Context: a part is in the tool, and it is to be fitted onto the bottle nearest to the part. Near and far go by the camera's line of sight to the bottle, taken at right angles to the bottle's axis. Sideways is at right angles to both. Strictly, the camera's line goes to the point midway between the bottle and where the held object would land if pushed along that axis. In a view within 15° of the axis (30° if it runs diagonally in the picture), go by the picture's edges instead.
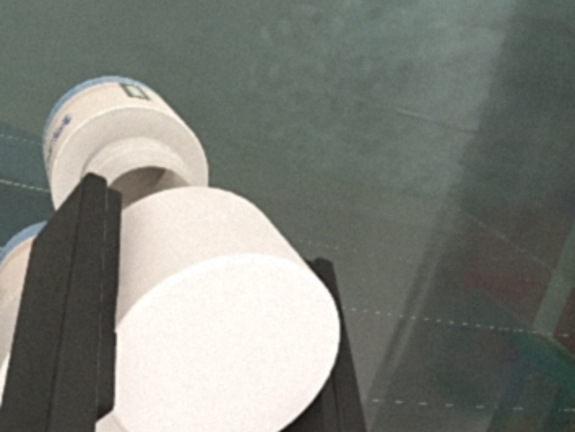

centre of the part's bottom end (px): (181, 284)
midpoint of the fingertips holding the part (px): (186, 255)
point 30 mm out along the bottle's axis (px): (177, 269)
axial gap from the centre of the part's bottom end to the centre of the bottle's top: 35.3 mm
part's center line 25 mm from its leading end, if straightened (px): (216, 350)
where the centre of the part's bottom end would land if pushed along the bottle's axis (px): (146, 218)
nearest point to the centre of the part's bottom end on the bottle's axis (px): (183, 280)
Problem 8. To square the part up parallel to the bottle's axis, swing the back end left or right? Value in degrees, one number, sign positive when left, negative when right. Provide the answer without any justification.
1
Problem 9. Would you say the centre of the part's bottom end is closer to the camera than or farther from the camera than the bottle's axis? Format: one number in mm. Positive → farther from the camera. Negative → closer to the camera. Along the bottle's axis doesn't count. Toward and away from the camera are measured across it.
0.6
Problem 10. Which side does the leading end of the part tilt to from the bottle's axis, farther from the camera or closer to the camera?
closer
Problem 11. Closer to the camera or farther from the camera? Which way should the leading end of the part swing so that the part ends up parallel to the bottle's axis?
farther
